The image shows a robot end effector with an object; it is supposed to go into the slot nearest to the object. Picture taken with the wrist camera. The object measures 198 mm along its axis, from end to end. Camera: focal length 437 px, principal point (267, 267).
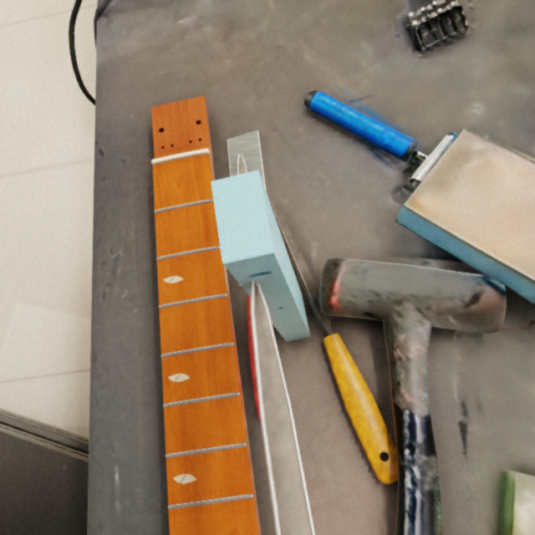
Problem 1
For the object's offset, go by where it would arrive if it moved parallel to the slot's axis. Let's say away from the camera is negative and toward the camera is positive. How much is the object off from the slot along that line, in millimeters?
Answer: -5.1 mm
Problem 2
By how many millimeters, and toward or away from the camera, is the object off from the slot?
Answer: 5.1 mm away from the camera.
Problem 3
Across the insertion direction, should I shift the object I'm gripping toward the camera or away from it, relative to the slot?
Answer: I should shift it toward the camera.
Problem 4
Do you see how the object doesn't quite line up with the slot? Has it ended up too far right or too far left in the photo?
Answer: It's ended up too far left.
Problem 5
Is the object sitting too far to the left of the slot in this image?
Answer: Yes
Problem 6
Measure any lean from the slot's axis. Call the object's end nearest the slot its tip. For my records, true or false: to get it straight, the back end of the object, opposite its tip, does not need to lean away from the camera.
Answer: False
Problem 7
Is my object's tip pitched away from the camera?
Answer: Yes.
